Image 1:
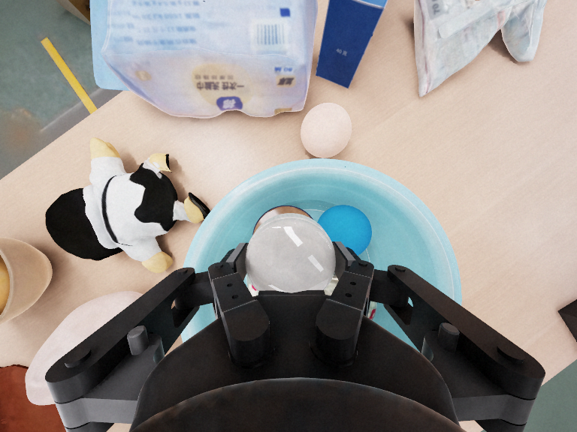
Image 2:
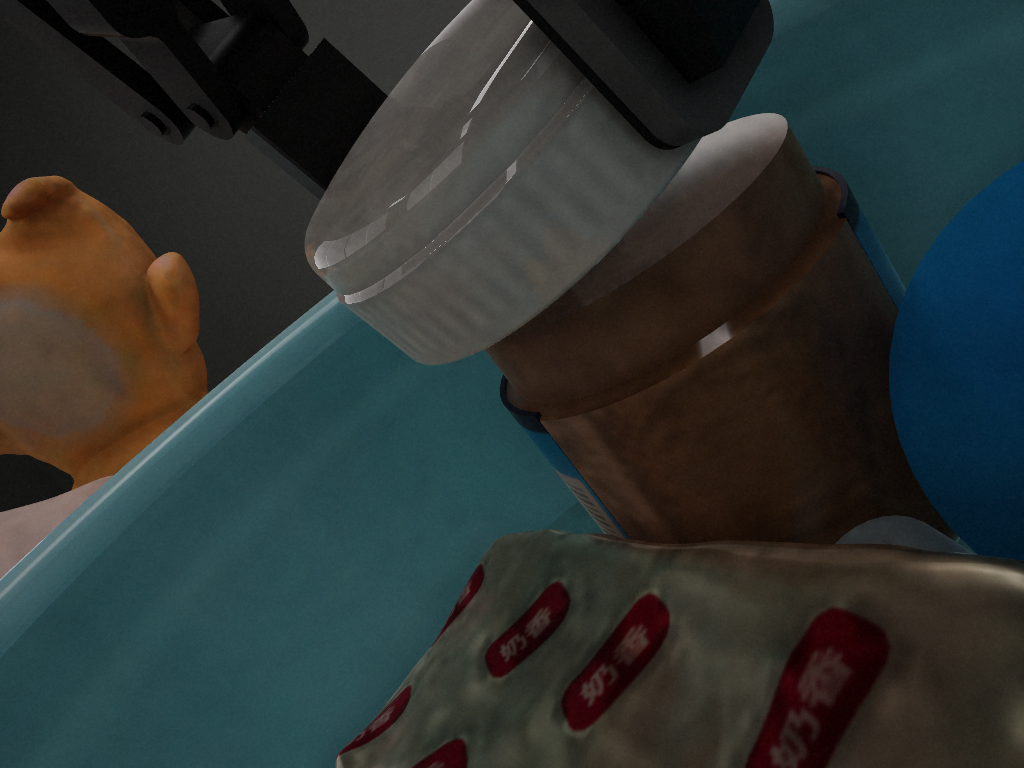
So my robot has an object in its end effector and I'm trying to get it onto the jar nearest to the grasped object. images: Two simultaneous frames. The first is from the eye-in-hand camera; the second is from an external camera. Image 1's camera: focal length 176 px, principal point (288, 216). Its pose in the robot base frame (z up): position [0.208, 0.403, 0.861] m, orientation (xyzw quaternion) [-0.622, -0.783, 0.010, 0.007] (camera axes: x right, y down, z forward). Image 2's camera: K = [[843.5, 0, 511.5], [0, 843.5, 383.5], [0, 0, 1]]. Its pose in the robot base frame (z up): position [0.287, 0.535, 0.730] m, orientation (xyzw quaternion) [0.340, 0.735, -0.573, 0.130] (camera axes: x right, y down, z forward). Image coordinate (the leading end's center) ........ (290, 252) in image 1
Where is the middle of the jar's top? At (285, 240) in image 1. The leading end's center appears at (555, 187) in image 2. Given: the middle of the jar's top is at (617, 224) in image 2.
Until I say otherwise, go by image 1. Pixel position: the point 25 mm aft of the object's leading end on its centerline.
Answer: (290, 266)
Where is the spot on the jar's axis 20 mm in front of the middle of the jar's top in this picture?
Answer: (285, 243)
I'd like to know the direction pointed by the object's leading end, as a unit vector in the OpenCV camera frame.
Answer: [0.00, -0.21, 0.98]
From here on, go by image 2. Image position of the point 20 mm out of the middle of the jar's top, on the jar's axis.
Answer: (550, 124)
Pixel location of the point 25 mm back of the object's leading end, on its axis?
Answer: (437, 71)
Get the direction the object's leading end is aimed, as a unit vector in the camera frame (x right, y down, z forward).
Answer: [0.71, 0.58, 0.40]
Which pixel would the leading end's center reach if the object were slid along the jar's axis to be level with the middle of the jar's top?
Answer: (599, 252)
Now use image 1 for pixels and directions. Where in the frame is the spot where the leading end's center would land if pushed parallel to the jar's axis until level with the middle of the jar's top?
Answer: (290, 250)
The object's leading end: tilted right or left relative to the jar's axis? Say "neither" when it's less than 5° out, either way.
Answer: neither
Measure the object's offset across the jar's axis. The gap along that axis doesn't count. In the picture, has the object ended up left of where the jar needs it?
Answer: No
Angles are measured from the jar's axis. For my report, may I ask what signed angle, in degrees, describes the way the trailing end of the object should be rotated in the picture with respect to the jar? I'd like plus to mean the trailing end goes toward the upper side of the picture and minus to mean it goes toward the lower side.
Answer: +13°
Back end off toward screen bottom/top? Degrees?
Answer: Toward screen bottom, 13°
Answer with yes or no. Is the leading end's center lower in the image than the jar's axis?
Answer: Yes
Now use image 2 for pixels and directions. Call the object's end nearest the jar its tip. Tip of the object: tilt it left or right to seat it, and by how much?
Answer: Left by 11°
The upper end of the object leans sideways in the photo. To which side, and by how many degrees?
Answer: Left, 11°
